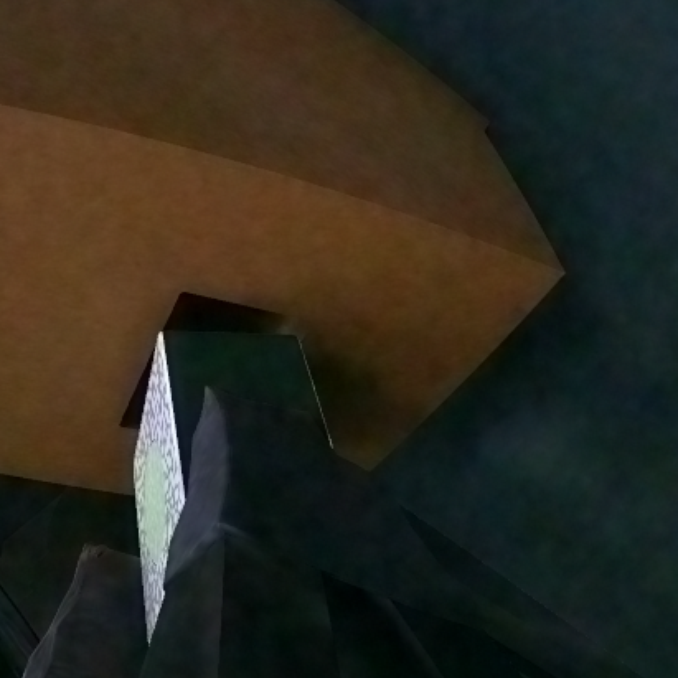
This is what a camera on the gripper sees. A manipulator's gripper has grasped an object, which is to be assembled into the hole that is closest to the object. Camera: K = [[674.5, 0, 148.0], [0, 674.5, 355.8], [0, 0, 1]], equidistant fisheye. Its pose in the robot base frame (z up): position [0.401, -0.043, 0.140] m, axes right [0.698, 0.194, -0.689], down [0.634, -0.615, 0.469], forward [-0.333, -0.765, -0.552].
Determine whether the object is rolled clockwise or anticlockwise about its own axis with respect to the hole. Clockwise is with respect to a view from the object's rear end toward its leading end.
Anticlockwise

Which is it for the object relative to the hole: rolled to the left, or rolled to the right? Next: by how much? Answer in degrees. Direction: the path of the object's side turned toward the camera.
8.9° left

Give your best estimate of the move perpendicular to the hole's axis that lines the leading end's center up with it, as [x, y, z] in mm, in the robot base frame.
[0.2, 0.0, -0.2]

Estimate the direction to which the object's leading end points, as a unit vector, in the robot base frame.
[-0.75, -0.06, -0.66]

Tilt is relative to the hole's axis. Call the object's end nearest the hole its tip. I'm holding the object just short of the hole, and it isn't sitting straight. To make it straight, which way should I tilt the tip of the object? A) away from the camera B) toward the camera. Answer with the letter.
B

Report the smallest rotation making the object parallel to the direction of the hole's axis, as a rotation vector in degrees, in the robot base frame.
[2, -5, -2]

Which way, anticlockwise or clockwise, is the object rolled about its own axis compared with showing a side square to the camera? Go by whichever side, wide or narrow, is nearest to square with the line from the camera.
Clockwise

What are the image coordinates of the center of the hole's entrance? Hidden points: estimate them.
(207, 379)

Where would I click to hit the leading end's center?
(207, 403)

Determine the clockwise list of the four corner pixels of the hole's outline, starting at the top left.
(180, 290), (315, 321), (226, 444), (117, 426)

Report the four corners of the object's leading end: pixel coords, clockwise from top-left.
(159, 324), (298, 329), (242, 462), (132, 463)

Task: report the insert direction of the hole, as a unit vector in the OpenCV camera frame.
[0.02, -0.78, 0.63]

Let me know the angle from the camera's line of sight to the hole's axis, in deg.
53.0

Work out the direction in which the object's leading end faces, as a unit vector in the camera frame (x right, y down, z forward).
[-0.08, -0.75, 0.66]

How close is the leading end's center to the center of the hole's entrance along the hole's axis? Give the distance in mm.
5 mm

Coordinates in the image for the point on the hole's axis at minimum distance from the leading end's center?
(208, 403)
